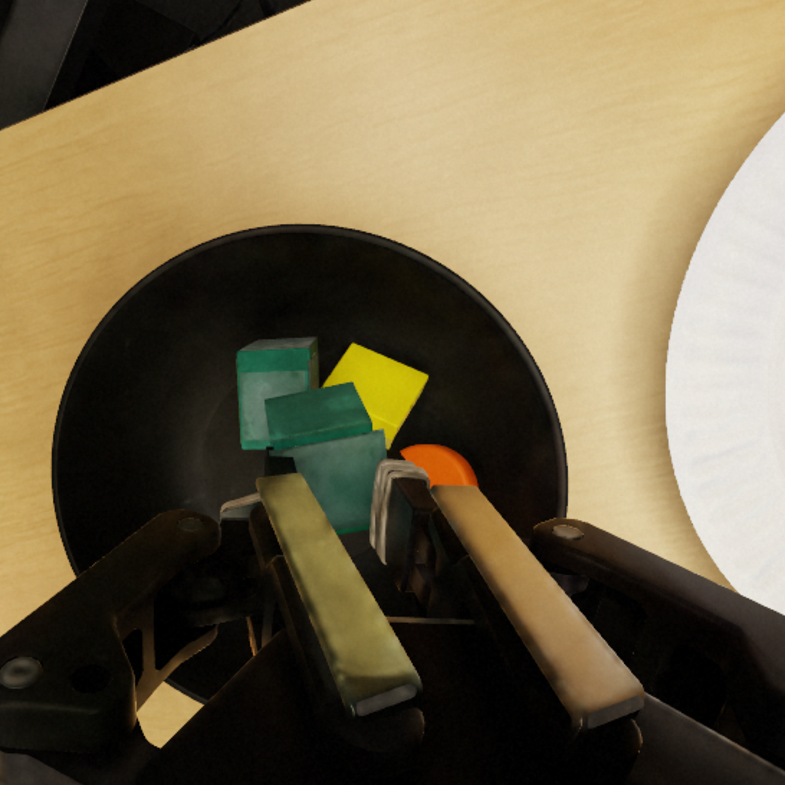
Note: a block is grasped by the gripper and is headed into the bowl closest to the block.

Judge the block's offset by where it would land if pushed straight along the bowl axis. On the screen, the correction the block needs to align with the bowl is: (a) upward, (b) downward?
(b) downward
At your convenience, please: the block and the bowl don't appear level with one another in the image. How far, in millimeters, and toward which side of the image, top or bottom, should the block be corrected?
Toward the bottom, 20 mm
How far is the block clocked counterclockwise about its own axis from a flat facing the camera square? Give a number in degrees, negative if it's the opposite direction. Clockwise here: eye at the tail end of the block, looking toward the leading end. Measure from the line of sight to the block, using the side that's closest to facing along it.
-6
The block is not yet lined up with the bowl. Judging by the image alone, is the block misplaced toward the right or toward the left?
Toward the right
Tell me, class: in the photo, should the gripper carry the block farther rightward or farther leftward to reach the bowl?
It should carry it farther leftward.
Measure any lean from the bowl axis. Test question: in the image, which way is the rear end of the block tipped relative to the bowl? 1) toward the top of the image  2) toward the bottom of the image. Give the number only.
2
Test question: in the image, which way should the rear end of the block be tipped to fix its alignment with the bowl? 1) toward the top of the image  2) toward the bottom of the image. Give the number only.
1
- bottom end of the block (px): (316, 440)
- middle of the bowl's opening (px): (277, 493)
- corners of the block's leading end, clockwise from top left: (263, 398), (352, 379), (364, 480), (283, 494)
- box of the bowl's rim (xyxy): [56, 232, 555, 723]
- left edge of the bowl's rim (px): (56, 480)
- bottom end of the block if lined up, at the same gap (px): (271, 500)
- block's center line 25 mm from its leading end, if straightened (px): (305, 450)
